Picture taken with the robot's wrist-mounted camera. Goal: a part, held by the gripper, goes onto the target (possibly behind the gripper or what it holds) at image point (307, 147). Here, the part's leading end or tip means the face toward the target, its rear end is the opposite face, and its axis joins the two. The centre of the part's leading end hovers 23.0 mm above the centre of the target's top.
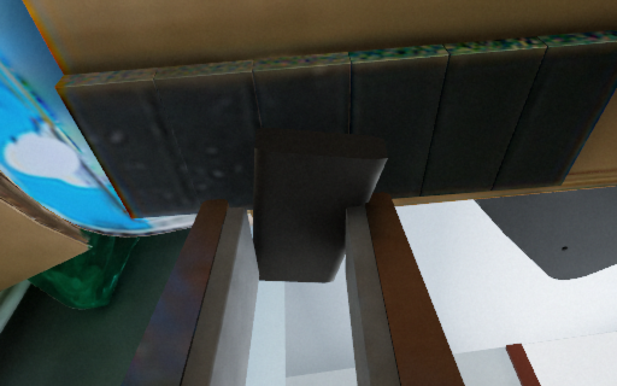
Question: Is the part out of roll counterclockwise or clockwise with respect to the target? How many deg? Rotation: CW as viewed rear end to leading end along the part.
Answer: Clockwise, 10°
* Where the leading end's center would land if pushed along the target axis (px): [298, 138]
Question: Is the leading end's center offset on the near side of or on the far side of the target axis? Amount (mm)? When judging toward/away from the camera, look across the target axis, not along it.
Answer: Near side, 2.8 mm
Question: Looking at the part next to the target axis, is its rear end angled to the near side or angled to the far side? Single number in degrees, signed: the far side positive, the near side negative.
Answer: 8
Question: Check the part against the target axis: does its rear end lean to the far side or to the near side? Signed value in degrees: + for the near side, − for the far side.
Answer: -8
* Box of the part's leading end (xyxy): [253, 126, 383, 264]
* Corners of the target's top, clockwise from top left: [251, 69], [352, 61], [348, 202], [275, 209]
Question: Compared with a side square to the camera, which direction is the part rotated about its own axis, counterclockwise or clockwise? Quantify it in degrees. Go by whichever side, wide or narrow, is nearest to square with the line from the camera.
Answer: Clockwise, 7°
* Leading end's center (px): [304, 212]
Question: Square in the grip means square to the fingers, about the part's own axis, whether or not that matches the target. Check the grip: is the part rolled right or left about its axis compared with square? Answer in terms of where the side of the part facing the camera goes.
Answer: Right
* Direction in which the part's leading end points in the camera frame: [-0.02, -0.80, 0.59]
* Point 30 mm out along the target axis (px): [317, 251]
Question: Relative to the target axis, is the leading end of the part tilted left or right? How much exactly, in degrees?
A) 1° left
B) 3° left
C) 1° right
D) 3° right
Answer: D
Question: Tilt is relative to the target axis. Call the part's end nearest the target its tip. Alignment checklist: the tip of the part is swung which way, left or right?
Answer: right
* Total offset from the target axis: 3.4 mm
